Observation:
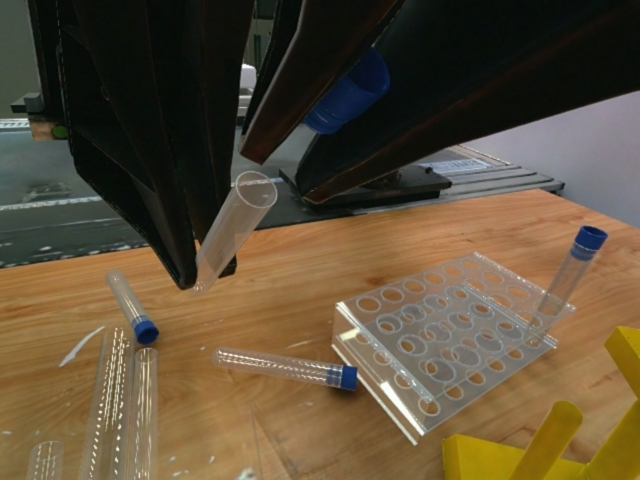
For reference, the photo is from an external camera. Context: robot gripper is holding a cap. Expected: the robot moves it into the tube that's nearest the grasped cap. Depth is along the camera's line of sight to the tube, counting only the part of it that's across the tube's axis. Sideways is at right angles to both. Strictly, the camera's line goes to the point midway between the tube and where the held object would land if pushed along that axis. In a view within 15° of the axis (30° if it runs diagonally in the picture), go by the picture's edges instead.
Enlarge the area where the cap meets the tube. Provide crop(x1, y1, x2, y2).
crop(170, 0, 420, 250)
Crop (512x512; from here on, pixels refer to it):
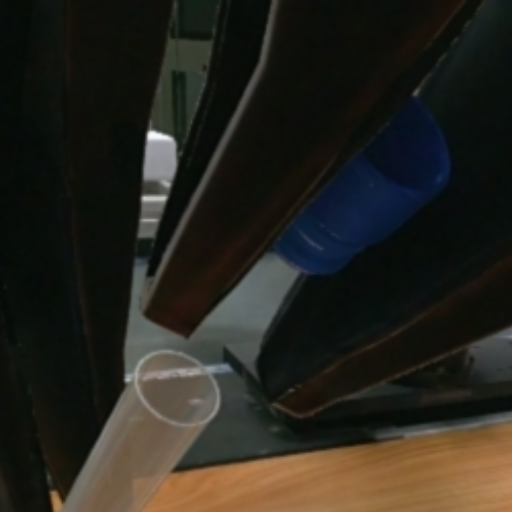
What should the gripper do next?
Swing the cap's back end 7 deg to the left and 9 deg further from the camera, pivoting on its leading end. Move the cap 2.1 mm to the left and 3.0 mm nearer to the camera. Then slide it straight in.
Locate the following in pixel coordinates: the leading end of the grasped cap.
(300, 235)
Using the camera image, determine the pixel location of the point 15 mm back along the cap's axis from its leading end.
(385, 146)
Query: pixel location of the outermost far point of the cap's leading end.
(320, 206)
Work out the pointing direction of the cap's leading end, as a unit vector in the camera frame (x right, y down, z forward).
[-0.53, 0.26, 0.81]
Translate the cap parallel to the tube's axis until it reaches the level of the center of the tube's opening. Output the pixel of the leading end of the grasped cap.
(200, 382)
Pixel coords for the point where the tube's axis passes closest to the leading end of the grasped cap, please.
(275, 237)
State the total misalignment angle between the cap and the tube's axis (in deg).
11 deg
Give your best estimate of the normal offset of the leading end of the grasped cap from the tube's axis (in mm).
3.7 mm
